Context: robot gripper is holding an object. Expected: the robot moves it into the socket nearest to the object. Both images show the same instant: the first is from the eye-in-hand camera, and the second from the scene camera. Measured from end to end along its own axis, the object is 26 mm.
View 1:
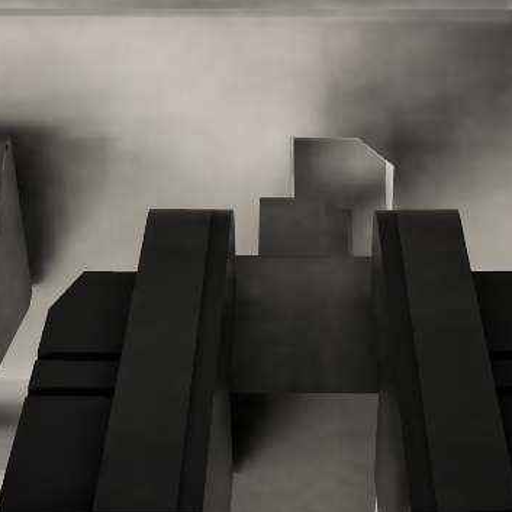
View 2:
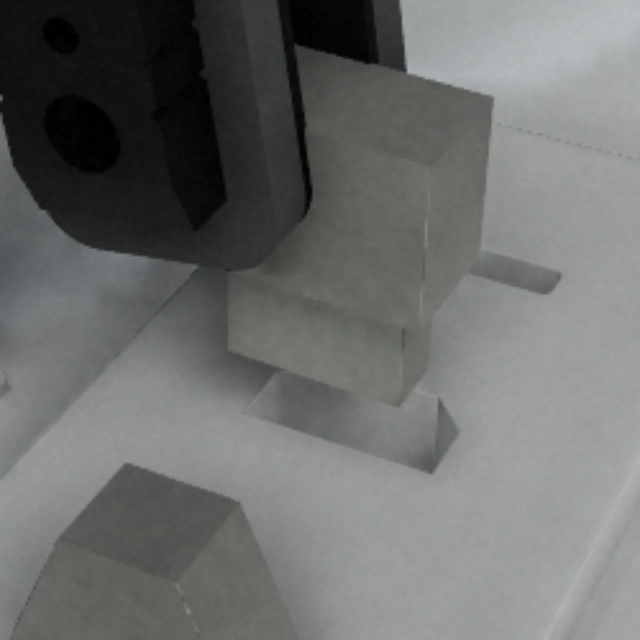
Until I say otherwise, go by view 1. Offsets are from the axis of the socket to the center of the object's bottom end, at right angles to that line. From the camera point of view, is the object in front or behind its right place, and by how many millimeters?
In front, 1.1 mm

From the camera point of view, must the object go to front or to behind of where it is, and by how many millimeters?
To behind, 1.1 mm

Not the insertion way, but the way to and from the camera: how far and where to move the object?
1.1 mm farther from the camera

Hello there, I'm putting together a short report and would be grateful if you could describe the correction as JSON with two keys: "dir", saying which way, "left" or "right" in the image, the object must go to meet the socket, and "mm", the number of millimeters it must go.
{"dir": "right", "mm": 3.9}

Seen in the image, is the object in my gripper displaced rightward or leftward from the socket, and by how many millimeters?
Leftward, 3.9 mm
